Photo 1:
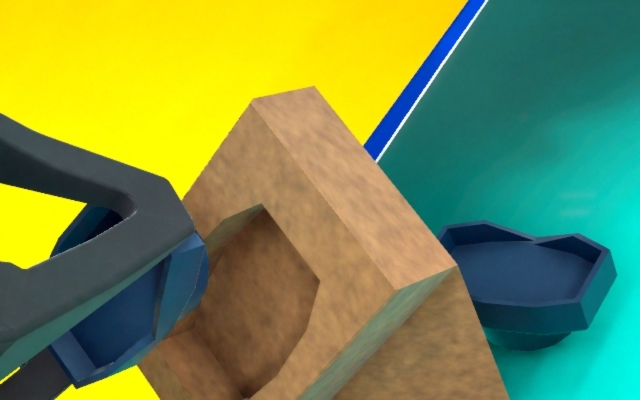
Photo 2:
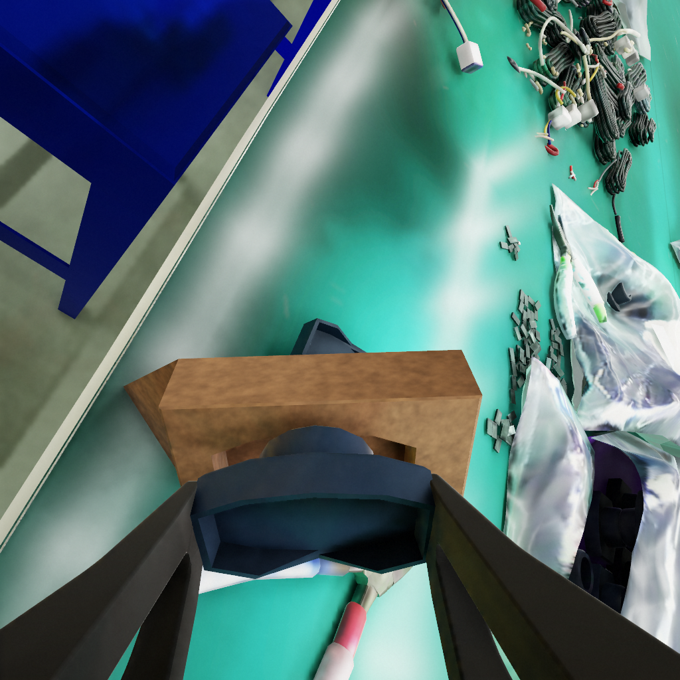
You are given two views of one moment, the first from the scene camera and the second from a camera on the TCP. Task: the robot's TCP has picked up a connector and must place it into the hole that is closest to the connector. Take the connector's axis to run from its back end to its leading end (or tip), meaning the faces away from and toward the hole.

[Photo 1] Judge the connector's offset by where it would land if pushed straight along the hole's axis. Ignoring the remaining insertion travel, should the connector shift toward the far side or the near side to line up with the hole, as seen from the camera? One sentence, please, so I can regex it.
It should shift toward the near side.
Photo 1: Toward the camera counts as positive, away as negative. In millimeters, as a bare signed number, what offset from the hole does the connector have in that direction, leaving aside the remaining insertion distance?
-5.9
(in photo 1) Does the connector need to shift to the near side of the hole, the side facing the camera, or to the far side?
near
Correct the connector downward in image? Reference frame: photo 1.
Yes
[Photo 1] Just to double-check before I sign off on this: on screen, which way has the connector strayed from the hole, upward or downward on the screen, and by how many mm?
Upward, 15.5 mm
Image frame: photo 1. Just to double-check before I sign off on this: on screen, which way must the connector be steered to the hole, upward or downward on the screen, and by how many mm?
Downward, 15.5 mm
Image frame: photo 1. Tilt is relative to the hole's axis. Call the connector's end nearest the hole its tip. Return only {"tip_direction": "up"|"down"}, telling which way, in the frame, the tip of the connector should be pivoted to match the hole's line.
{"tip_direction": "down"}
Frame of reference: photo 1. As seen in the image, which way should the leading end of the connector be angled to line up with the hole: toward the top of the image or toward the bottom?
bottom
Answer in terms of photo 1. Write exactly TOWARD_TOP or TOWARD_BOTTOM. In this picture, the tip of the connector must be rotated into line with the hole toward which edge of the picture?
TOWARD_BOTTOM
